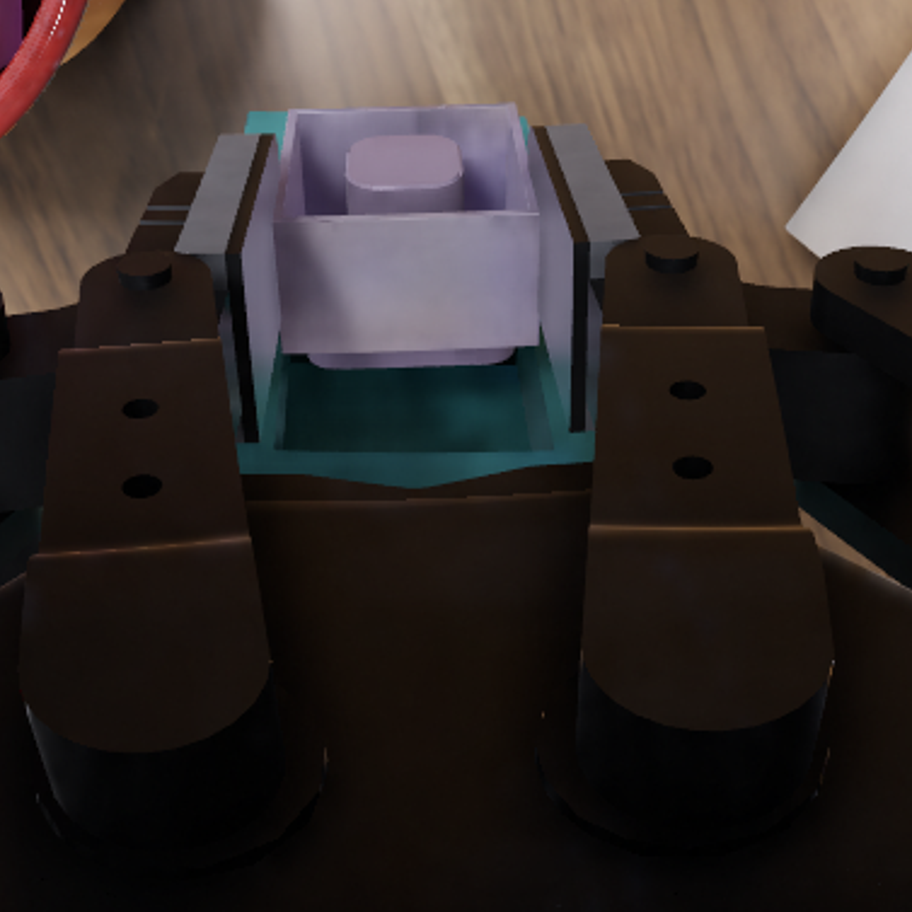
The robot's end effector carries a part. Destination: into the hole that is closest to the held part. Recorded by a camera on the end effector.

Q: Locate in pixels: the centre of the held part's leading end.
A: (409, 311)
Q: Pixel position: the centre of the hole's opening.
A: (410, 366)
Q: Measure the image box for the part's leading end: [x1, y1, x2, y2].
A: [306, 256, 516, 371]
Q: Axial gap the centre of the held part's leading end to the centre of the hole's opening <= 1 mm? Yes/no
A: No
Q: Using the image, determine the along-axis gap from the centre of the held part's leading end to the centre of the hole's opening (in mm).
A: 7.6 mm
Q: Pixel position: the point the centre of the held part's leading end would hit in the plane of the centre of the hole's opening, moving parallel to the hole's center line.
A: (407, 354)
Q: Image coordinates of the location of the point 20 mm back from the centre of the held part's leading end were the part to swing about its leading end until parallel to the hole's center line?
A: (414, 186)
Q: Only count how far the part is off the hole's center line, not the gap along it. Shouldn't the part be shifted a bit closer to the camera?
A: Yes
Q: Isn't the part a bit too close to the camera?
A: No
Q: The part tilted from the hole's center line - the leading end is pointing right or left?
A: Right
